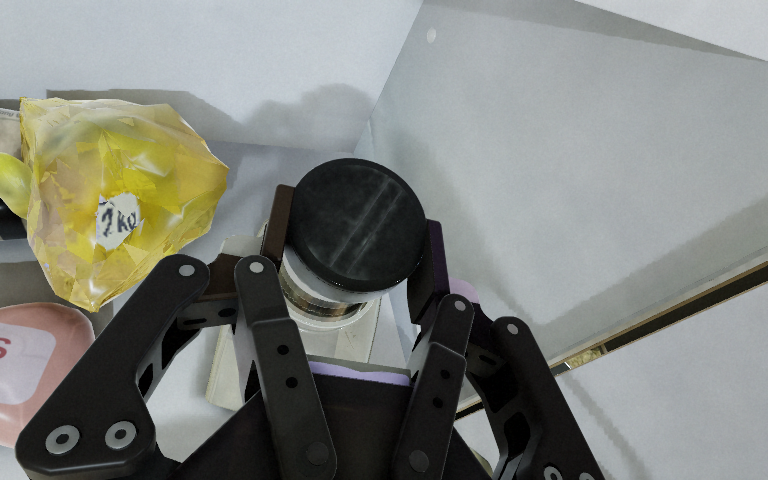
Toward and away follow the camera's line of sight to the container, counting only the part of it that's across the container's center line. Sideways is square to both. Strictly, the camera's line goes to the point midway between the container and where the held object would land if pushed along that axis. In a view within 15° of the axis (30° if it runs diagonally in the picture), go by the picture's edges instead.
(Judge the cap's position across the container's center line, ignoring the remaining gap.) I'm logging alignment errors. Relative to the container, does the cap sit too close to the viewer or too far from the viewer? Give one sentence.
It sits too close to the viewer.
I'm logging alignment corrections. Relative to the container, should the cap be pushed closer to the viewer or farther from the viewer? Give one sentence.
It should be pushed farther from the viewer.
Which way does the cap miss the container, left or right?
right
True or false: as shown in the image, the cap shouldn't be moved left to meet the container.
False
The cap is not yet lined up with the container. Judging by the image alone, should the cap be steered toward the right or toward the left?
Toward the left
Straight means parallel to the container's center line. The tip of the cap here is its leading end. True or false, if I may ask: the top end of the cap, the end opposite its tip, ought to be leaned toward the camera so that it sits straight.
False
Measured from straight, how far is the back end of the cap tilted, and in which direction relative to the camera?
12°, toward the camera
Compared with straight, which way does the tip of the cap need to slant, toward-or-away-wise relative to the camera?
Toward the camera
